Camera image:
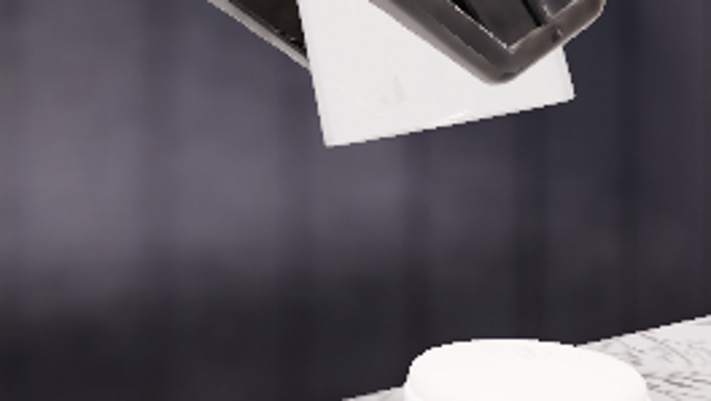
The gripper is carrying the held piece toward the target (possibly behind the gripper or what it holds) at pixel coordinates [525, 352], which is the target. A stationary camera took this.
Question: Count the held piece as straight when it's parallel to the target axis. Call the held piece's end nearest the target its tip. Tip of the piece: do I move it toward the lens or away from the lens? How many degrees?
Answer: Away from the lens, 7.8°

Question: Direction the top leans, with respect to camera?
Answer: Away from the camera.

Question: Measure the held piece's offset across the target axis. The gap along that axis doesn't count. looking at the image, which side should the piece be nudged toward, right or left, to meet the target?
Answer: right

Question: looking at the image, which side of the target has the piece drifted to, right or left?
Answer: left

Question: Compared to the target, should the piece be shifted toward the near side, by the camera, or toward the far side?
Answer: Toward the near side, 7.8 mm.

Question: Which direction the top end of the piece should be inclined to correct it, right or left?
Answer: It should be inclined to the right.

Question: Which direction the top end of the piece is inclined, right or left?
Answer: It is inclined to the left.
